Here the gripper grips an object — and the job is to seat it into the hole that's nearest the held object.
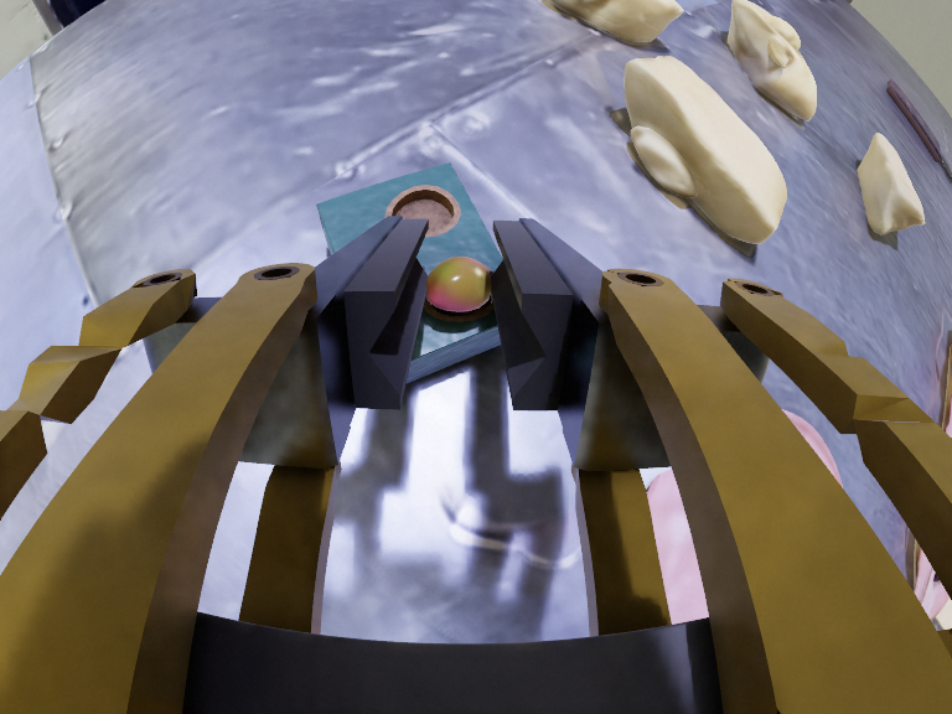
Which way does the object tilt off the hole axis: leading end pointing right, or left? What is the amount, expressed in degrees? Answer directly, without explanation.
8 degrees left
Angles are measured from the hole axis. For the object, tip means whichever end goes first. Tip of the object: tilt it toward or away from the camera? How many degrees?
Away, 6°
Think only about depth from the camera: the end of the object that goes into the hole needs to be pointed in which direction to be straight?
Away from the camera
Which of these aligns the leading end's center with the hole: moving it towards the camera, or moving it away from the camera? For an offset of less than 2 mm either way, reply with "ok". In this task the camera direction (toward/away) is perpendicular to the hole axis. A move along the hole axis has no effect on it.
away
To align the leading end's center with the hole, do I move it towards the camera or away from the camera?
away
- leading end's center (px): [456, 289]
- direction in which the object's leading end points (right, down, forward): [-0.30, 0.32, 0.90]
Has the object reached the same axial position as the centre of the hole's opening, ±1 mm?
no
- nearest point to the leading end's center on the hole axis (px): [465, 276]
